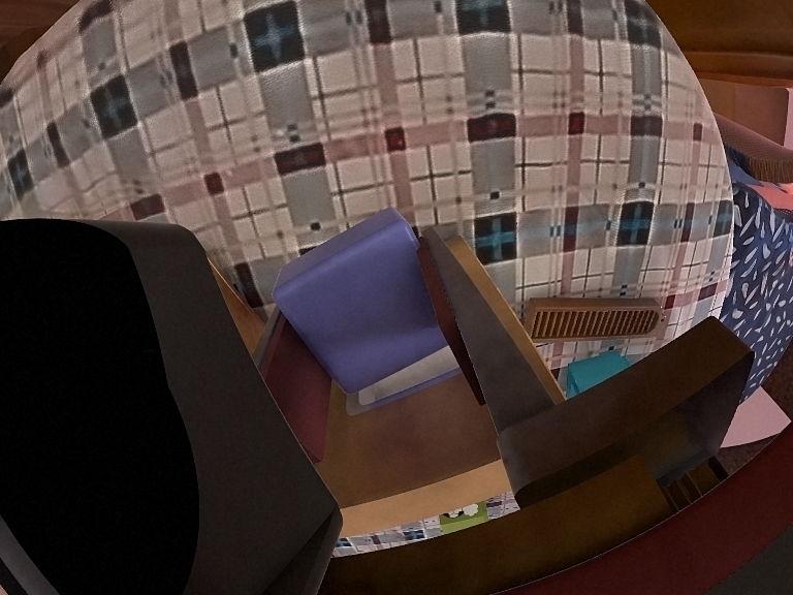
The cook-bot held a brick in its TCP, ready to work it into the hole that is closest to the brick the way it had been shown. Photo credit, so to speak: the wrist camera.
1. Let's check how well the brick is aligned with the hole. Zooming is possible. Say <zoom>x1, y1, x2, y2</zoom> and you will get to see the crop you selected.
<zoom>300, 190, 560, 450</zoom>
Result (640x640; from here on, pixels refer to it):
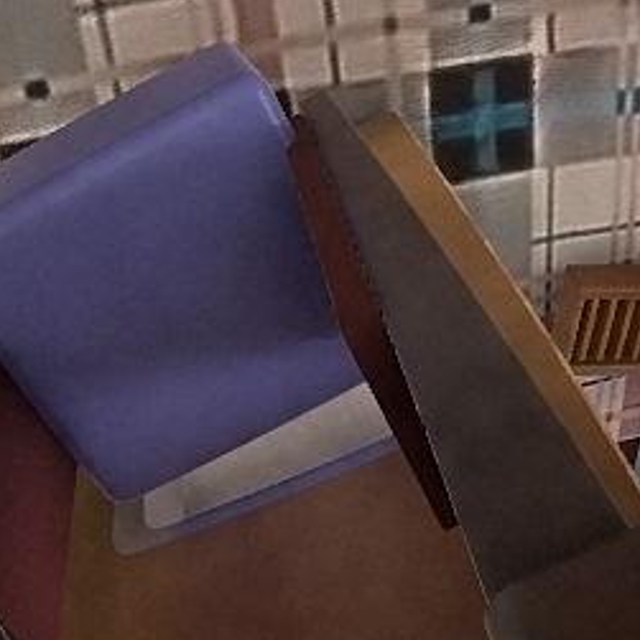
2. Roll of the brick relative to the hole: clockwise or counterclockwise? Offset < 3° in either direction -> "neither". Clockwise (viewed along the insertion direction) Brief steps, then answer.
Across its leading end, its midline runs from (112, 466) to (380, 328)
Matched to the hole, that would run from (112, 454) to (385, 338)
So it's rolled about 7° counterclockwise
Answer: counterclockwise
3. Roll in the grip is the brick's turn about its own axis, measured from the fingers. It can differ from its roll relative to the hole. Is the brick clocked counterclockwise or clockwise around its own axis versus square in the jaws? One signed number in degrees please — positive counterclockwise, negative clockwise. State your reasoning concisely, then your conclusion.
Across its leading end, its midline runs from (112, 466) to (380, 328)
Square in the fingers, that would run from (112, 454) to (386, 338)
So it's rolled about 8° counterclockwise
Answer: +8
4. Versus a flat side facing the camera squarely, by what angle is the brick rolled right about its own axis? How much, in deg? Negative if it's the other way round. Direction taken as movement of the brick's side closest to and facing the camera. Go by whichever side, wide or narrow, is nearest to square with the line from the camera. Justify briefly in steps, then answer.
Across its leading end, its midline runs from (112, 466) to (380, 328)
Square to the camera, that would run from (115, 478) to (373, 319)
So it's rolled about 7° left
Answer: -7
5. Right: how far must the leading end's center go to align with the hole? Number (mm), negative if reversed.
+5.2
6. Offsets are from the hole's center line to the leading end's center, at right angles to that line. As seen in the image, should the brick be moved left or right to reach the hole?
Right
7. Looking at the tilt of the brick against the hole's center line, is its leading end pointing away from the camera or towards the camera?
towards
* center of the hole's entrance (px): (295, 403)
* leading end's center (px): (244, 399)
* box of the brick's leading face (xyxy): [108, 294, 406, 515]
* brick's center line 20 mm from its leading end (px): (169, 278)
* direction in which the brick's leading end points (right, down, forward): [0.44, 0.78, 0.45]
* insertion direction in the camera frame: [0.44, 0.76, 0.48]
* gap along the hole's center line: 4.5 mm
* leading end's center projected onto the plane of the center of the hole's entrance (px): (259, 423)
